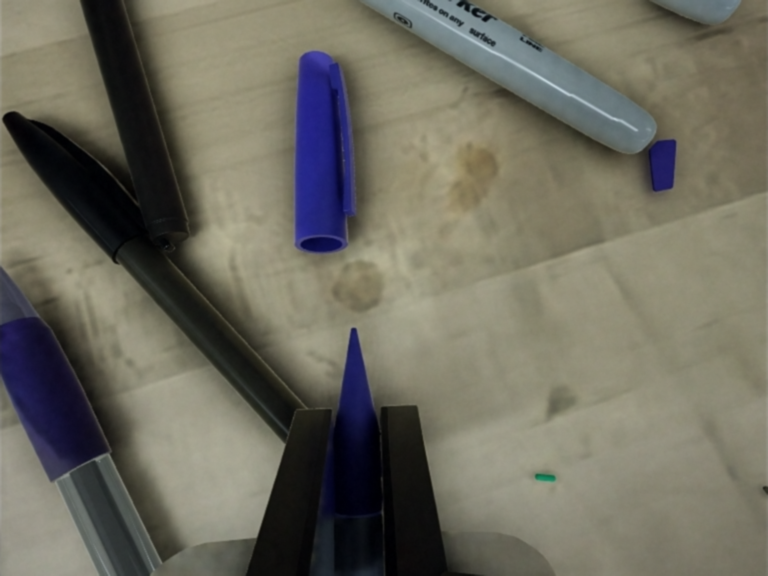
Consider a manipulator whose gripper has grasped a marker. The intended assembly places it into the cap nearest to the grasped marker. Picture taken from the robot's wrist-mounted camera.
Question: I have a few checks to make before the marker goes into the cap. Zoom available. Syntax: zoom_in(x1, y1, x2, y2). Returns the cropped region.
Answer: zoom_in(160, 90, 540, 470)
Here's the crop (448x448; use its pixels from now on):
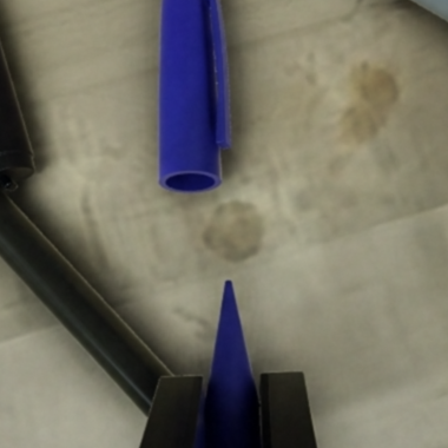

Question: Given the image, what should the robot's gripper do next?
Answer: Shift the marker 0.60 cm to the left and 0.95 cm further from the camera. Then slide it straight in.
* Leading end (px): (228, 280)
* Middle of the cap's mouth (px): (190, 182)
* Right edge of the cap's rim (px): (215, 181)
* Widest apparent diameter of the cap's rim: 50 px
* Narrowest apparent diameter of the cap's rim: 18 px
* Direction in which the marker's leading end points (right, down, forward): [-0.05, -0.97, 0.25]
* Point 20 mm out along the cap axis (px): (193, 287)
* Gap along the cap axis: 2.07 cm
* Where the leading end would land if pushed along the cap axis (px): (223, 162)
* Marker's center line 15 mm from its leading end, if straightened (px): (232, 375)
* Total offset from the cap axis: 1.12 cm
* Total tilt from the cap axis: 1°
